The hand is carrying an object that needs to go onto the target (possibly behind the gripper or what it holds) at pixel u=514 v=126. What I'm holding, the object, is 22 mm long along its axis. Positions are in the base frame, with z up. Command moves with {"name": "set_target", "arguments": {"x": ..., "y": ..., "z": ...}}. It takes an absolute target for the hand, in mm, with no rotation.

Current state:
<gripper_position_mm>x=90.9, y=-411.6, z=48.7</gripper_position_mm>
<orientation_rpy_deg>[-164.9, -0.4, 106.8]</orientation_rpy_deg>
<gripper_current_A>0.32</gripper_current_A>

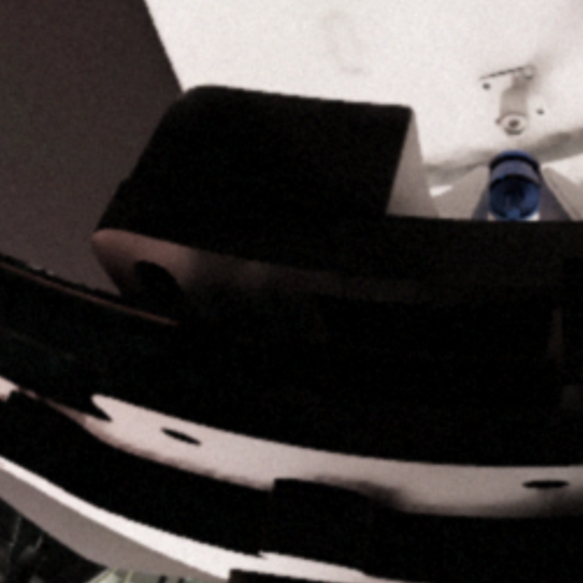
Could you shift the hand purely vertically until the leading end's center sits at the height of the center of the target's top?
{"name": "set_target", "arguments": {"x": 90.9, "y": -411.6, "z": 30.9}}
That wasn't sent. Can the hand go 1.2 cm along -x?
{"name": "set_target", "arguments": {"x": 78.9, "y": -411.6, "z": 48.7}}
